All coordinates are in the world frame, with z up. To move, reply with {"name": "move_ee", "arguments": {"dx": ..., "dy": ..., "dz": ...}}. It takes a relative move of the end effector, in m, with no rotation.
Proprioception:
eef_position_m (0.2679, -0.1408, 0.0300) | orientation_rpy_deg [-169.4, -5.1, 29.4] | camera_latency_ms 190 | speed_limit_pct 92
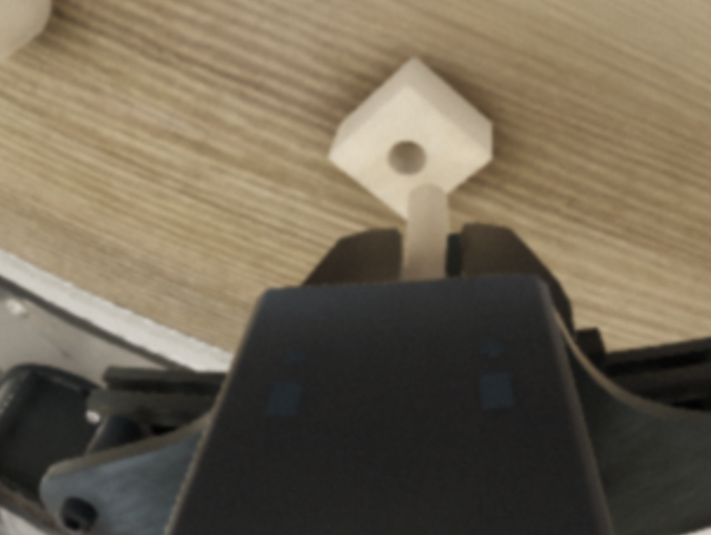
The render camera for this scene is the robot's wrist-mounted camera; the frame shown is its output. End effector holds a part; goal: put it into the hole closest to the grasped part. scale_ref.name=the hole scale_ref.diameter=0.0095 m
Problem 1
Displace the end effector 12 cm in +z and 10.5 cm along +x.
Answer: {"name": "move_ee", "arguments": {"dx": 0.1050, "dy": 0.0000, "dz": 0.1200}}

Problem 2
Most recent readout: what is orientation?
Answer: [-169.4, -5.1, 29.4]

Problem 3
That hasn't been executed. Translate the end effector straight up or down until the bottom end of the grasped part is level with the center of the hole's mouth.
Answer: {"name": "move_ee", "arguments": {"dx": 0.0000, "dy": 0.0000, "dz": -0.0192}}
